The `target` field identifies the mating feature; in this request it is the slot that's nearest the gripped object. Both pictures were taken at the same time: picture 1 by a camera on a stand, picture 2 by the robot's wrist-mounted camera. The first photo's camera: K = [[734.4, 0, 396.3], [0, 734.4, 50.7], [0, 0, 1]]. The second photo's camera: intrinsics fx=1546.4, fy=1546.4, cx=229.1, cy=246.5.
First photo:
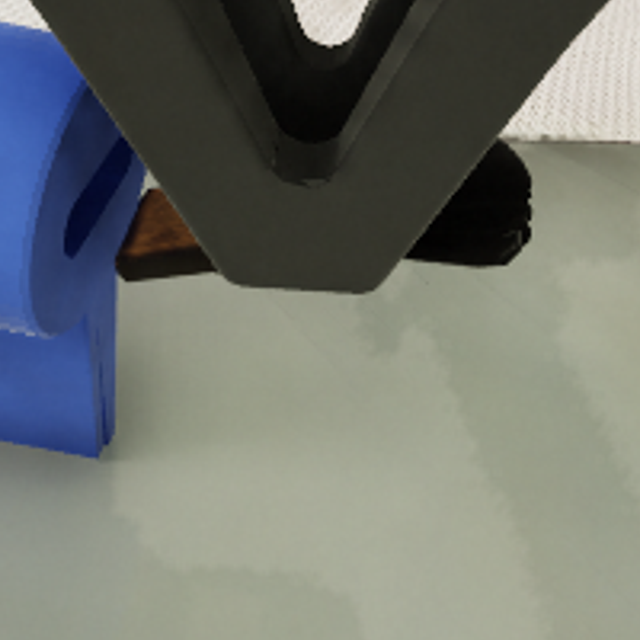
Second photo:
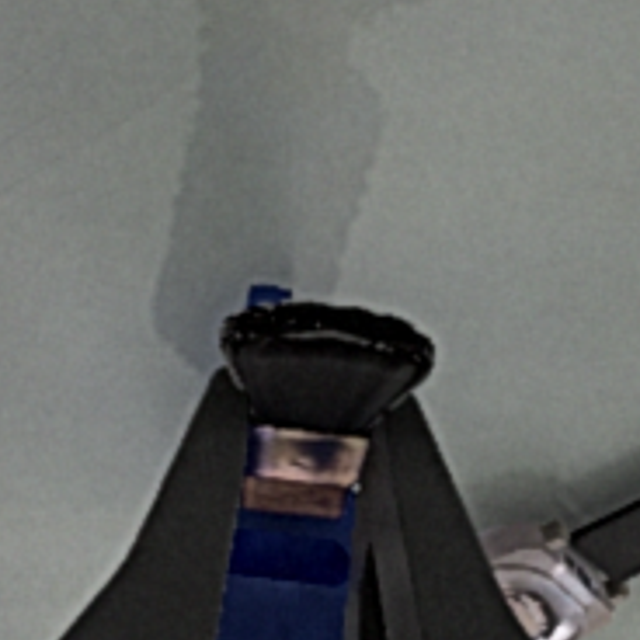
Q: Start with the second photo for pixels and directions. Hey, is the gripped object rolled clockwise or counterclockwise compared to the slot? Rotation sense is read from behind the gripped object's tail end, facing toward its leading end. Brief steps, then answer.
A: Across its leading end, its midline runs from x=236, y=496 to x=345, y=509
Matched to the slot, that would run from x=236, y=499 to x=345, y=506
So it's rolled about 3° clockwise
So: Clockwise
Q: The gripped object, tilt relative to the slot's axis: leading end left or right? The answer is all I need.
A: Right
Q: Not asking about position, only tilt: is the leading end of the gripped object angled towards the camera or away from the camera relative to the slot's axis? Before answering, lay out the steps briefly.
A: If it were straight, the gripped object would be seen about 42° from end-on
It's seen about 23° from end-on
Its tail end leans 42 - 23 = 19° towards the camera, so its leading end points away from the camera
So: Away
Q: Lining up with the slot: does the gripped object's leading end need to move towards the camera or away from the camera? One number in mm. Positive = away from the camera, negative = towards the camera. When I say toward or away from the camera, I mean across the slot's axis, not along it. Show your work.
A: The second photo: leading end at x=291, y=503, slot at x=279, y=556
The first photo: leading end at x=132, y=233, slot at x=102, y=187
Let g be the gap along the axis, d the offset away from the second photo's camera, and s the offset to the right in the second photo
s ≈ -0.6 mm
In the second photo it looks 5.8 mm out along the axis: 0.64 g + 0.77 d = 5.8
In the first photo it looks 4.0 mm out along the axis: 0.95 g + 0.15 d - 0.27 s = 4.0
Solving: g = 3.3 mm, d = 4.8 mm
So: -4.8
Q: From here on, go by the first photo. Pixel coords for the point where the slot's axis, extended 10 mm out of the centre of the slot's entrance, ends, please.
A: x=201, y=207
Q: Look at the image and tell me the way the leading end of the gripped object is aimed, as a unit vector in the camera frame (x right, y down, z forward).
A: [-0.99, 0.13, 0.03]
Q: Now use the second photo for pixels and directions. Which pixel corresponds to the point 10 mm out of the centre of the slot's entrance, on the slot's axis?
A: x=299, y=496
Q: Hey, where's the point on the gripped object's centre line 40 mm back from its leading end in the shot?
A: x=332, y=324
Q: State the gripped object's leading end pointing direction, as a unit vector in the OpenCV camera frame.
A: [-0.06, 0.53, 0.85]
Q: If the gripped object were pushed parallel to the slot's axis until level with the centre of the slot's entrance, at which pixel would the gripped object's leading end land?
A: x=284, y=522
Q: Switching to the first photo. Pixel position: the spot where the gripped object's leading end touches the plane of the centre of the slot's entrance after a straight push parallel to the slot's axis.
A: x=100, y=227
